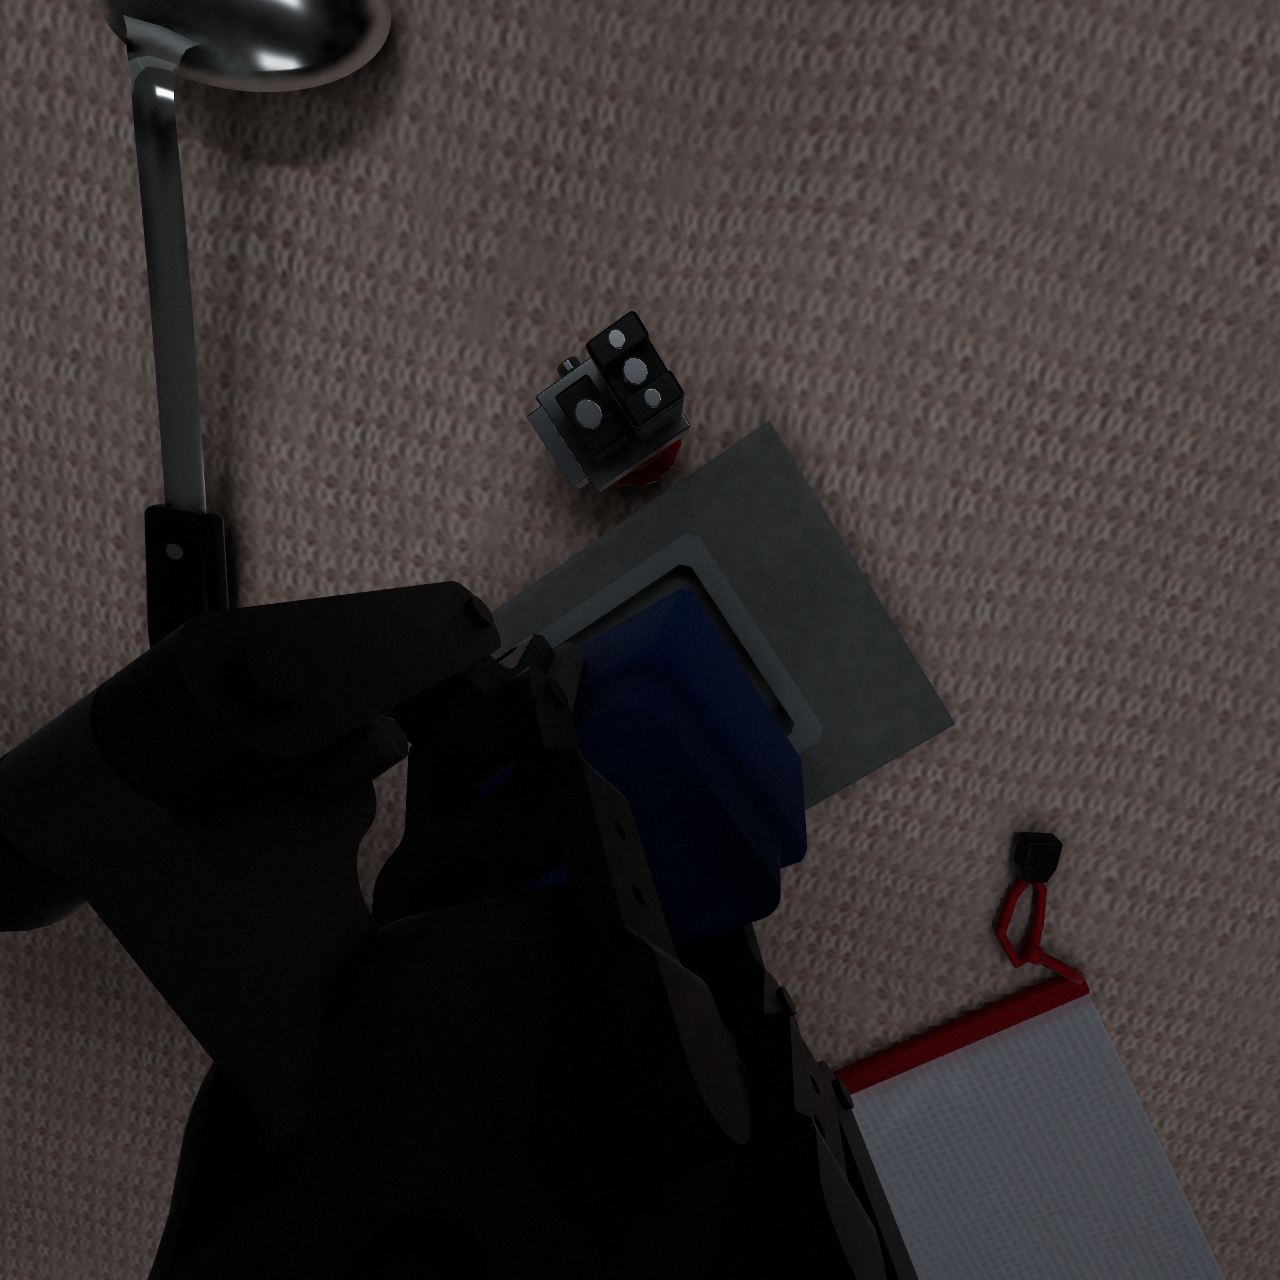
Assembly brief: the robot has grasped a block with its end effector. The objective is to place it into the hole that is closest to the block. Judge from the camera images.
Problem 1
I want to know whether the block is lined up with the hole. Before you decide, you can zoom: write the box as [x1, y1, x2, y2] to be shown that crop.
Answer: [310, 400, 860, 950]
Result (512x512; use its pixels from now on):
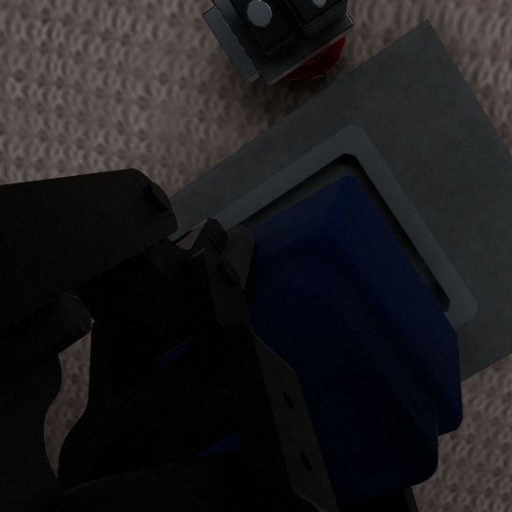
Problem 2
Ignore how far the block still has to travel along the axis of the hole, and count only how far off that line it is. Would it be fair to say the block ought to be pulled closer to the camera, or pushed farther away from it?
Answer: pulled
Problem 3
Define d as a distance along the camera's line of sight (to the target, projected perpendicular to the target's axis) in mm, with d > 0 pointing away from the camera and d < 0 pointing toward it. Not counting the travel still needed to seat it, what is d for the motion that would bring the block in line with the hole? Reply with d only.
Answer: -1.1
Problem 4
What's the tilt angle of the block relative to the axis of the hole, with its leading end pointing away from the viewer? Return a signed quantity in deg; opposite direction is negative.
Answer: -12
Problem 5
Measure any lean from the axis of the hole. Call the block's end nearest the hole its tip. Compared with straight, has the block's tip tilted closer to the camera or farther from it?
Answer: Closer to the camera.
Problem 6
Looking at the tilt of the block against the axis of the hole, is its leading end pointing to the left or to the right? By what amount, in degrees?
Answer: 8° right
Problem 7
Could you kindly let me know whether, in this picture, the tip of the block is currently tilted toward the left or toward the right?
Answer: The tip is tilted toward the right.
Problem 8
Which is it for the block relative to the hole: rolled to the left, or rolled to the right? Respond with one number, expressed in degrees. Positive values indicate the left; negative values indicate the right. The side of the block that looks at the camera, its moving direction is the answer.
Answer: -1
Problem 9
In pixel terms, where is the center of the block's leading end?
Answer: (319, 302)
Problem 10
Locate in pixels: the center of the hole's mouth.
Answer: (320, 282)
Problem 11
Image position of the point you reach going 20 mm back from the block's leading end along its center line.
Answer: (305, 339)
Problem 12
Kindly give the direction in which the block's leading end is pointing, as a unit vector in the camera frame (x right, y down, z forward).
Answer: [0.20, -0.38, 0.91]
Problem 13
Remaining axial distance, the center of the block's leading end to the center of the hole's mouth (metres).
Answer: 0.0164 m
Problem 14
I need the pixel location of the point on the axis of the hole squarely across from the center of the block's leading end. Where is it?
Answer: (319, 298)
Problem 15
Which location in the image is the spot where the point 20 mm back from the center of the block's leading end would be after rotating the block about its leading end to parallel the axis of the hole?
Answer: (317, 327)
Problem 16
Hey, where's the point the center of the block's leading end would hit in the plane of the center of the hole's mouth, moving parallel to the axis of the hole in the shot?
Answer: (320, 285)
